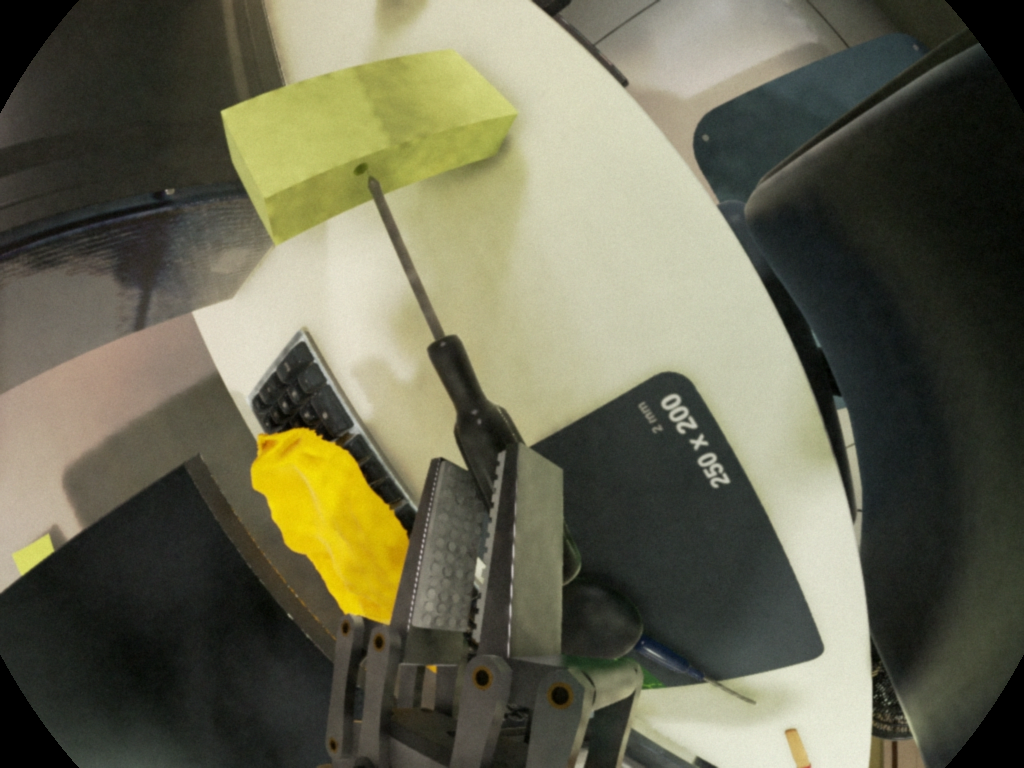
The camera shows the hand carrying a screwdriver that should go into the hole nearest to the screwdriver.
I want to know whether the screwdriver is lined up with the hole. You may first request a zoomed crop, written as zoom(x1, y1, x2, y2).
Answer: zoom(340, 130, 440, 230)
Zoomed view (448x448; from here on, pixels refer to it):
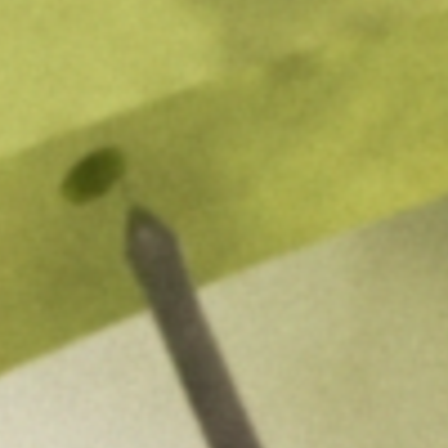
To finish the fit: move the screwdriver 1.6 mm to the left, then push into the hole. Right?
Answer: No. Tilt the screwdriver's back end 11 deg to the right and 6 deg toward the viewer, pivoting on its leading end. Then make that move, and guide it straight in.
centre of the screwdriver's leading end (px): [121, 177]
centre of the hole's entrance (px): [94, 175]
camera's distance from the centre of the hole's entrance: 14.4 cm
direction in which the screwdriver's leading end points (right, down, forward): [-0.41, -0.90, -0.14]
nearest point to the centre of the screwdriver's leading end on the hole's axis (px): [104, 189]
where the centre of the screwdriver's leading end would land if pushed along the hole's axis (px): [111, 164]
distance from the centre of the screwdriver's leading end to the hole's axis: 1.6 mm
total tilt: 13 deg
